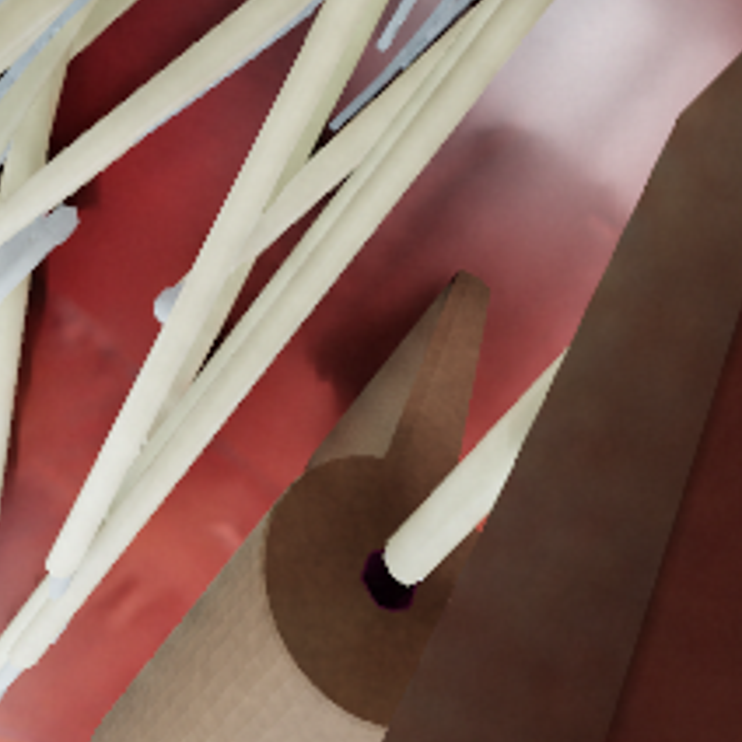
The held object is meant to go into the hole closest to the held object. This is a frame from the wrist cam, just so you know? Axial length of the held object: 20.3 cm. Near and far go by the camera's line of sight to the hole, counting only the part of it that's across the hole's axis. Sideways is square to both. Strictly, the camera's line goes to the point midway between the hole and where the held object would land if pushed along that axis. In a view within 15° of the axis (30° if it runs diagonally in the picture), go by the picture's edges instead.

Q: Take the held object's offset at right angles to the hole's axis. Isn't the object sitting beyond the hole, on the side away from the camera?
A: No
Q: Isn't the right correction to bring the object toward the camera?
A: No
